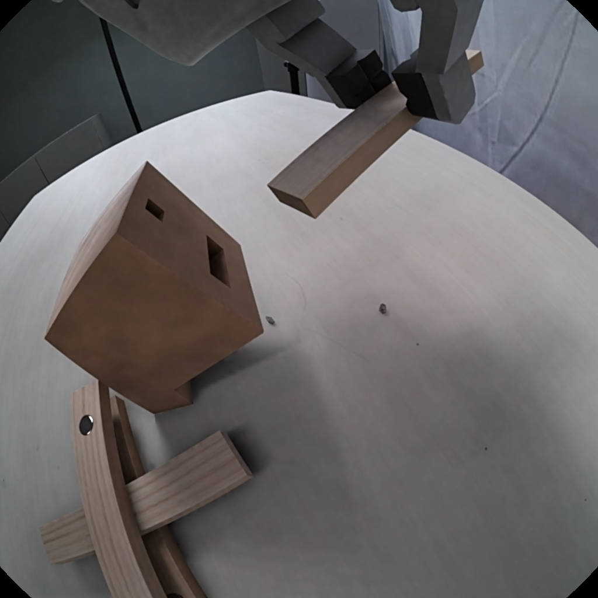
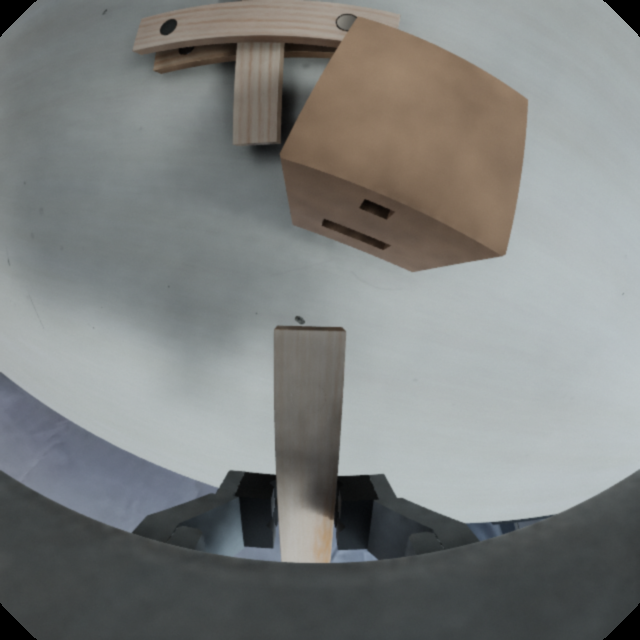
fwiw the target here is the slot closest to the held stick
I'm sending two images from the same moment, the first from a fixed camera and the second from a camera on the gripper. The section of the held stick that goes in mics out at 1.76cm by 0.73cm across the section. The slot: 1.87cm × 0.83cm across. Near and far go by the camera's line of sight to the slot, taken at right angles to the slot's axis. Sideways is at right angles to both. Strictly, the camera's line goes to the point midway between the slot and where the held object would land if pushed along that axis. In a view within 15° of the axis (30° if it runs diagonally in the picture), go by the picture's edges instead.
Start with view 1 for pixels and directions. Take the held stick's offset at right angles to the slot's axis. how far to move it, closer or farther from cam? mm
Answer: farther, 4 mm
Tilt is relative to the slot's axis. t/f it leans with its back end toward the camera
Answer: false
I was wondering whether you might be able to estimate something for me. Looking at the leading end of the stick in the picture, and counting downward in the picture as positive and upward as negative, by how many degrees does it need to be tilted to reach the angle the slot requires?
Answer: -9°
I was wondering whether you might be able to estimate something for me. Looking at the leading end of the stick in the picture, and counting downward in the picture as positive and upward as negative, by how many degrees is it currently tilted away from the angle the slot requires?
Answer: +9°
